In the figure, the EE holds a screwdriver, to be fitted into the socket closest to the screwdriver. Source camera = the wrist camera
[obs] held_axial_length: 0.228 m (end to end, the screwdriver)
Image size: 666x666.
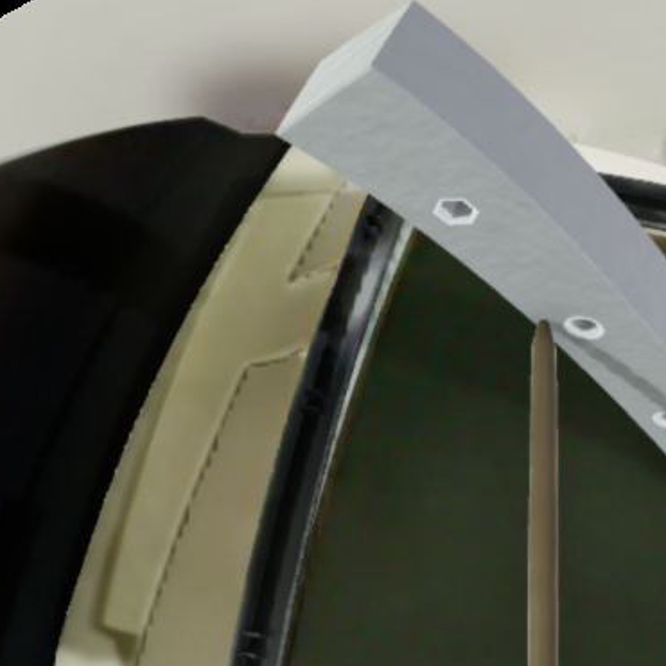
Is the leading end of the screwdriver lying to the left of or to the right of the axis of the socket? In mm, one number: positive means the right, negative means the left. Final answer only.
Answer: -9.3
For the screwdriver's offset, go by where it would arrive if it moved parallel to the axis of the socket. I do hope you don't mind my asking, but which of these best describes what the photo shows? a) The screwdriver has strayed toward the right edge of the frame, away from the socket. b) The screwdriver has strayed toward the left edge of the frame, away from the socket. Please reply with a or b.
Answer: b
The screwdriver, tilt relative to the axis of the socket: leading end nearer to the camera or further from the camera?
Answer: further
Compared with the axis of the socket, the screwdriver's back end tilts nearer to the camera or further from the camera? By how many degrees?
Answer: 9.7 degrees nearer
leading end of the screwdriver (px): (543, 322)
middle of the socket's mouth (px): (584, 328)
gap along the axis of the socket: 1.6 mm
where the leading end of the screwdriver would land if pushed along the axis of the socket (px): (544, 317)
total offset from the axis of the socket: 9.4 mm
